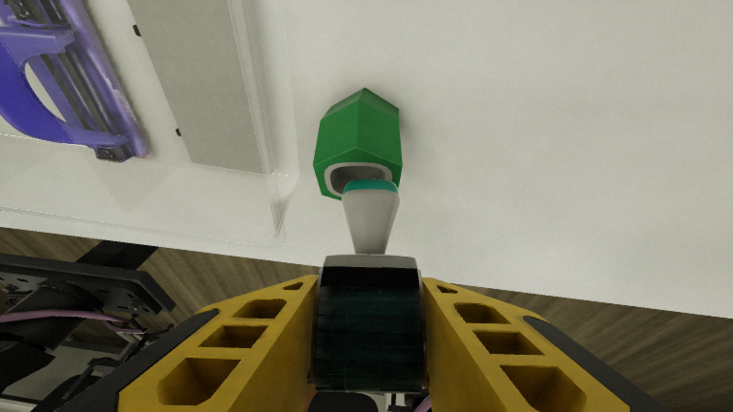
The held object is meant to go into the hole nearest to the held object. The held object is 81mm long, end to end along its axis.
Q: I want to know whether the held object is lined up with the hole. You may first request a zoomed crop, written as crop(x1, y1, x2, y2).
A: crop(210, 42, 580, 412)
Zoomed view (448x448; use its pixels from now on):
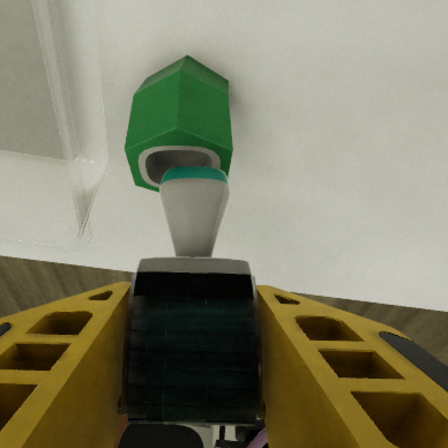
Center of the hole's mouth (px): (179, 169)
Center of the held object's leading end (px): (194, 177)
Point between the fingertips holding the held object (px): (192, 297)
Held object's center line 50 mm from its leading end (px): (193, 303)
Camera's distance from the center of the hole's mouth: 12.4 cm
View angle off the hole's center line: 52.8°
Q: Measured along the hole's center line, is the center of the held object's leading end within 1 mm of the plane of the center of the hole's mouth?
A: No
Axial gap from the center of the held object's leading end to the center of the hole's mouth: 5 mm
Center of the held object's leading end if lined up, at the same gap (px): (179, 179)
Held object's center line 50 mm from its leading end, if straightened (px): (194, 304)
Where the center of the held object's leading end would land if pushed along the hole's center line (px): (194, 167)
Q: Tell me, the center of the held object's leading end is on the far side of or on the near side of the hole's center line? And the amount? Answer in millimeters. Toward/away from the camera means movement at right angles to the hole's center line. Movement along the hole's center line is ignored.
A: Near side, 2 mm
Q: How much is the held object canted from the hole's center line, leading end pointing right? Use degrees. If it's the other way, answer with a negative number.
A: +0.6
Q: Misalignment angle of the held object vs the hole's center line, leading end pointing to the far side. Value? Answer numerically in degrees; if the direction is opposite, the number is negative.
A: +0.7
